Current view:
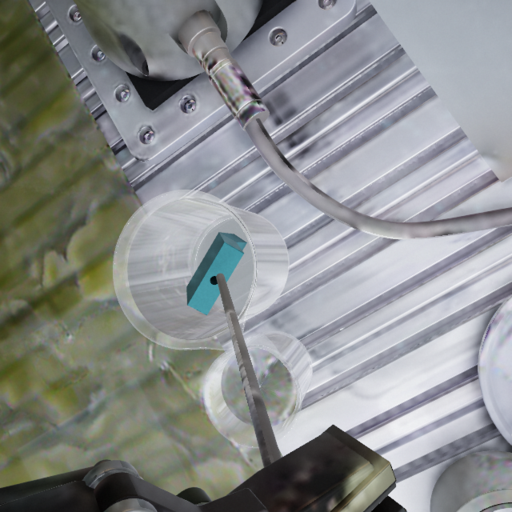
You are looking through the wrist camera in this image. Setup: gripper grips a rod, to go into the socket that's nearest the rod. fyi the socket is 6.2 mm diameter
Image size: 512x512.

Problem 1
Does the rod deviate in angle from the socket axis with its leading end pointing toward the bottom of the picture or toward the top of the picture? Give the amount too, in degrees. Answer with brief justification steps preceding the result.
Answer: Leading end at (220, 276)
50 mm back along its center line: (227, 302)
If it were straight, that would be at (227, 297)
The difference has a component of 5.2 px toward the bottom of the picture
At about 1.78 px/mm, that's 5.2 / 1.78 = 2.9 mm
Its back end leans asin(2.9 / 50) = 3° that way, so its leading end points toward the top of the picture
=> Up, 3 deg
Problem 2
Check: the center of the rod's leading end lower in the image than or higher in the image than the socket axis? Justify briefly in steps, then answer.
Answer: Leading end at (220, 276), socket at (214, 280)
Gap along the axis ≈ 12.2 mm
Pushed straight in, it lands at (218, 271)
Its miss has a component of 8.4 px toward the top of the picture
Scale that way ≈ 1.44 px/mm
Offset = 8.4 / 1.44 = 5.8 mm
=> Higher
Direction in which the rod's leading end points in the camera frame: [-0.16, -0.24, 0.96]
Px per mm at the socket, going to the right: 1.5
